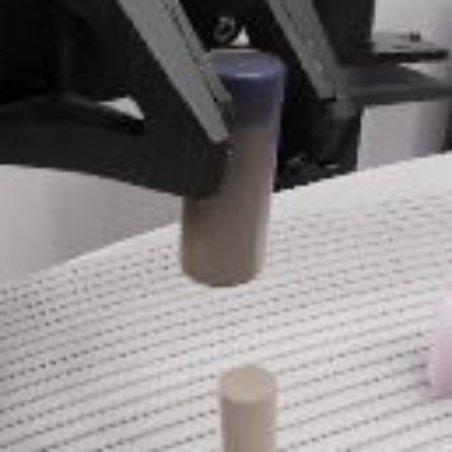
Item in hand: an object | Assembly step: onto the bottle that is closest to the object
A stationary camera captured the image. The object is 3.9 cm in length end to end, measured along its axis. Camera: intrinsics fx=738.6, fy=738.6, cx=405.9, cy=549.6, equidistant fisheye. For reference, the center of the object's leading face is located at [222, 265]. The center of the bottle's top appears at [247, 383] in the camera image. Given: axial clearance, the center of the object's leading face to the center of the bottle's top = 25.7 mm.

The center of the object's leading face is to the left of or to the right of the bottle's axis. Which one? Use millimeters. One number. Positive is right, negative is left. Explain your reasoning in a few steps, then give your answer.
Leading end at [222, 265], bottle at [247, 383]
Gap along the axis ≈ 25.7 mm
Pushed straight on, it lands at [224, 378]
Its miss has a component of 22.9 px left
Scale that way ≈ 5.05 px/mm
Offset = 22.9 / 5.05 = 4.5 mm
Answer: -4.5
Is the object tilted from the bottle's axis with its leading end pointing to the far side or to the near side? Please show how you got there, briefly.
If it were straight, the object would be seen about 61° from end-on
It's seen about 55° from end-on
Its top leans 61 - 55 = 6° to the near side, so its leading end points to the far side
Answer: Far side
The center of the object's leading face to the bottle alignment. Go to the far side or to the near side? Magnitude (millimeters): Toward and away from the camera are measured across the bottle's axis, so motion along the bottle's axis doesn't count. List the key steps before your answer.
Leading end at [222, 265], bottle at [247, 383]
Gap along the axis ≈ 25.7 mm
Pushed straight on, it lands at [224, 378]
Its miss has a component of 5.4 px to the far side
Scale that way ≈ 3.08 px/mm
Offset = 5.4 / 3.08 = 1.8 mm
Answer: Near side, 1.8 mm
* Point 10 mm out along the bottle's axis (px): [247, 341]
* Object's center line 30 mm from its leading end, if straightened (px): [223, 103]
